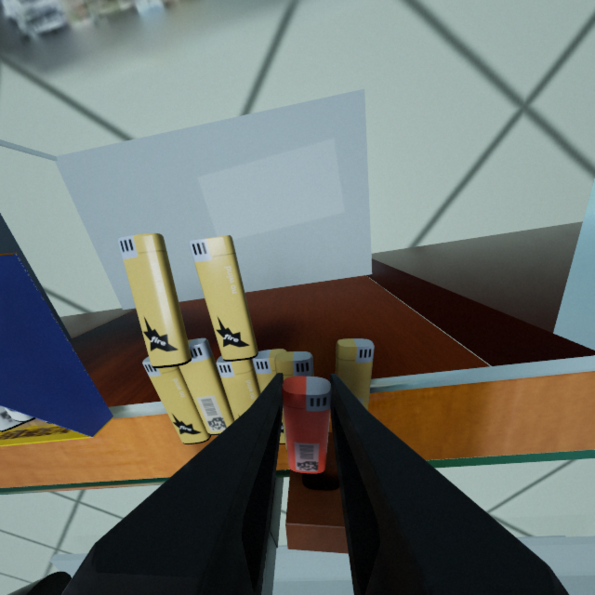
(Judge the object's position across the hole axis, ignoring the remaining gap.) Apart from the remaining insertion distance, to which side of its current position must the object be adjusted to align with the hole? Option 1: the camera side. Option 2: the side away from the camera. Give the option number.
1

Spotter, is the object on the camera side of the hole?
No

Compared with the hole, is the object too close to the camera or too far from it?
Too far

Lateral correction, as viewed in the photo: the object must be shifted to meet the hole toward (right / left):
Right

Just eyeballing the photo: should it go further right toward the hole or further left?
It should go further right.

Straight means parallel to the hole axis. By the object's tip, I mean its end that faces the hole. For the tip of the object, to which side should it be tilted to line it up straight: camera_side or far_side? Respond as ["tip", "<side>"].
["tip", "camera_side"]

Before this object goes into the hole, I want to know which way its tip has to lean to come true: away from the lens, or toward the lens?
Toward the lens

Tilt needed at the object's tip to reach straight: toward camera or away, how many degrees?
Toward, 10°
